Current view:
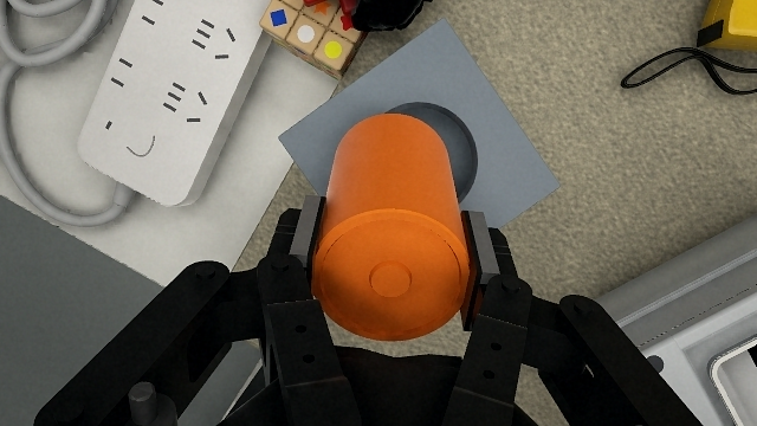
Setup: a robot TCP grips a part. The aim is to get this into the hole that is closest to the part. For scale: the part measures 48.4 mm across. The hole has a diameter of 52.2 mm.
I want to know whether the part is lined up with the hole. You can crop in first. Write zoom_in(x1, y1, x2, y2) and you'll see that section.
zoom_in(200, 56, 570, 426)
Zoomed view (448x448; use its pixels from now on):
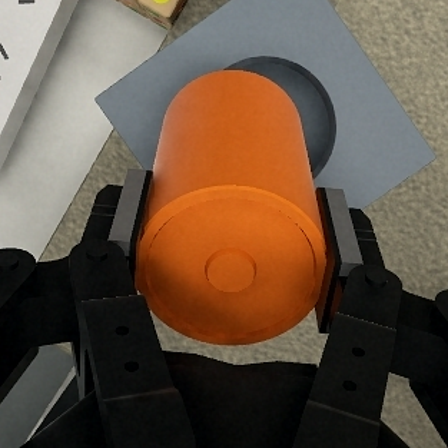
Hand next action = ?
Swing the part's rear end 25 degrees up in the image, pivoting on its leading end. Shift the part 12 mm right and 3 mm up in the image. Then push it straight in.
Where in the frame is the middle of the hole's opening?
x=264, y=128
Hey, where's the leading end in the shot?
x=231, y=135
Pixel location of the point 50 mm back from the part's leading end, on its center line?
x=231, y=209
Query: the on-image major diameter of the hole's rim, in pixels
143 px
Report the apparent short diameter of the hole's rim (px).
140 px
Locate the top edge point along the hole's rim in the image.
x=265, y=55
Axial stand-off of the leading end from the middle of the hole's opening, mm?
Can't tell exactly when looking along the axis: roughly 2 to 29 mm. A side view would settle it.
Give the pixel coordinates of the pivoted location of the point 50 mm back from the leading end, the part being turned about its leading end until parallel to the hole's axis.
x=230, y=133
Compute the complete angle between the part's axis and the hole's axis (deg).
25 degrees
